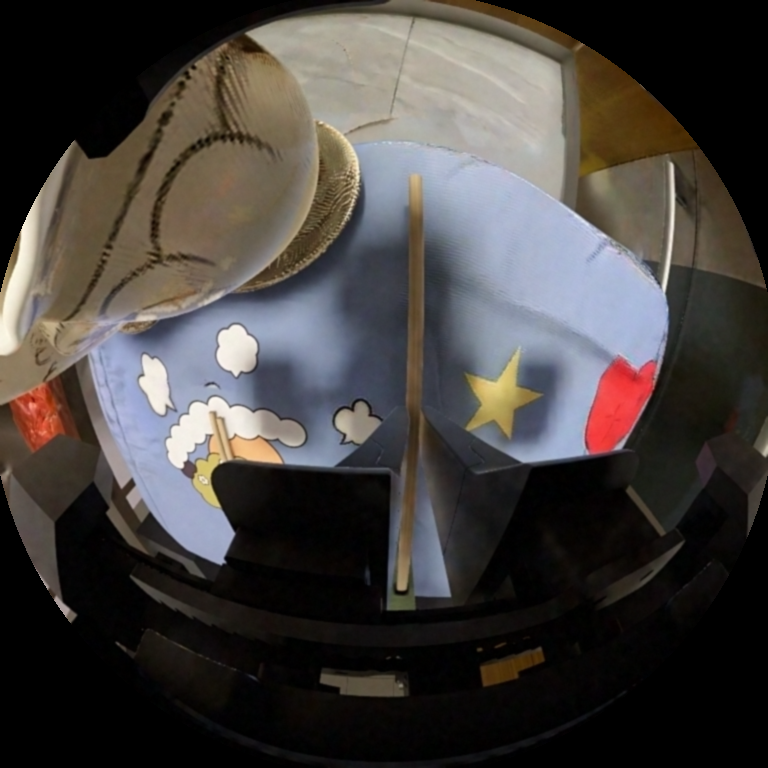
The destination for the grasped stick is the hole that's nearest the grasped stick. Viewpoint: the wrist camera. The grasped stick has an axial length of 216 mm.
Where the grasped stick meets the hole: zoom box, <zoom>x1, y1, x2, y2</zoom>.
<zoom>340, 520, 440, 620</zoom>
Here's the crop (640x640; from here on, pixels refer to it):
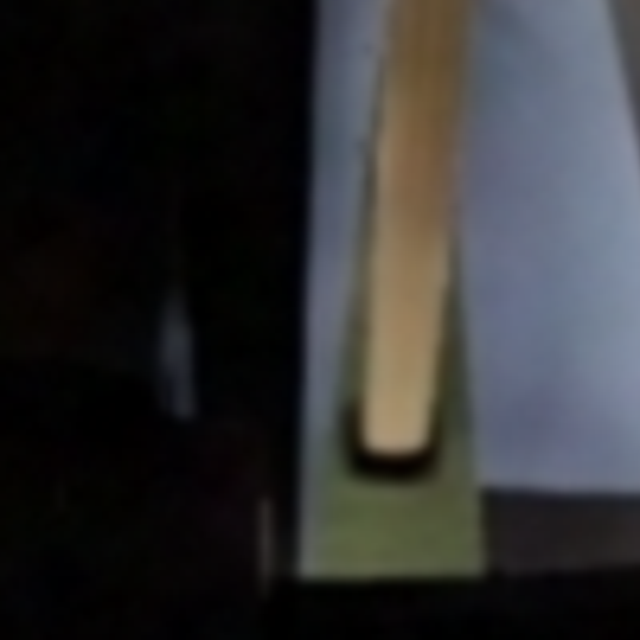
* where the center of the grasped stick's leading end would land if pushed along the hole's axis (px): [393, 435]
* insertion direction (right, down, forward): [-0.08, 0.91, 0.41]
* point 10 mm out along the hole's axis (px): [404, 404]

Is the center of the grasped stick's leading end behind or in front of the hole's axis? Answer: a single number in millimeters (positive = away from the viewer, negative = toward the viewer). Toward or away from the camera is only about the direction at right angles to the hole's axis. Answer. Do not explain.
+0.7

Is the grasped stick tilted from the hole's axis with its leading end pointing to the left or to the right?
right

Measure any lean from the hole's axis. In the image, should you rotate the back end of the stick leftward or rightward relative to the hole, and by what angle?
Rightward, 7°
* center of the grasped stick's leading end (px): [394, 430]
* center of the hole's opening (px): [391, 440]

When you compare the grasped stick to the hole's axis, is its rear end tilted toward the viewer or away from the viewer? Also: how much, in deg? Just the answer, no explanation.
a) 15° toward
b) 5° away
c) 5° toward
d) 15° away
b

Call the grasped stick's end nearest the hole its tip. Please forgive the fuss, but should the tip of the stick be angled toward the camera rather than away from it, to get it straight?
No
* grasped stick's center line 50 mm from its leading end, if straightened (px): [476, 199]
